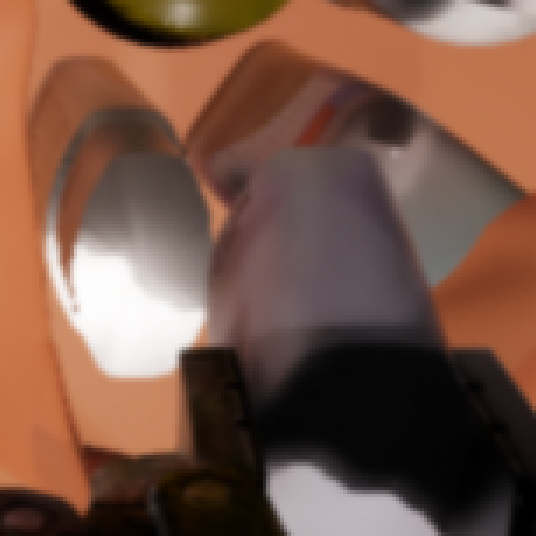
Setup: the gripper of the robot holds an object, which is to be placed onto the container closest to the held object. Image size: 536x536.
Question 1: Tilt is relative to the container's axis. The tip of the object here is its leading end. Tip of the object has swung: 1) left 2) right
2
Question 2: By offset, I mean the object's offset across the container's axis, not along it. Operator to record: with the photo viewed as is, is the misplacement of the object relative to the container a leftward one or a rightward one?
Rightward
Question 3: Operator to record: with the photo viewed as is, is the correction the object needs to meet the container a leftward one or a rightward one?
Leftward
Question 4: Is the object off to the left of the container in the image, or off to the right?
It's off to the right.
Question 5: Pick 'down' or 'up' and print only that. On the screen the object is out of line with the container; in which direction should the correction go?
down
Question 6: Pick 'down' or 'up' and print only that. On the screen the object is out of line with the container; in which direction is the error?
up
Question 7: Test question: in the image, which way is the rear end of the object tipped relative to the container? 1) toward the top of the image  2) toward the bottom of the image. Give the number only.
2
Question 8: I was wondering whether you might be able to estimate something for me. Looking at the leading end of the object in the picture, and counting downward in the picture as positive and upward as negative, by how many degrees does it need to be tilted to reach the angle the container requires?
+17°
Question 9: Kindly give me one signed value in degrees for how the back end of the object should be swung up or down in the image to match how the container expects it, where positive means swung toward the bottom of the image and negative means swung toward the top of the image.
-17°
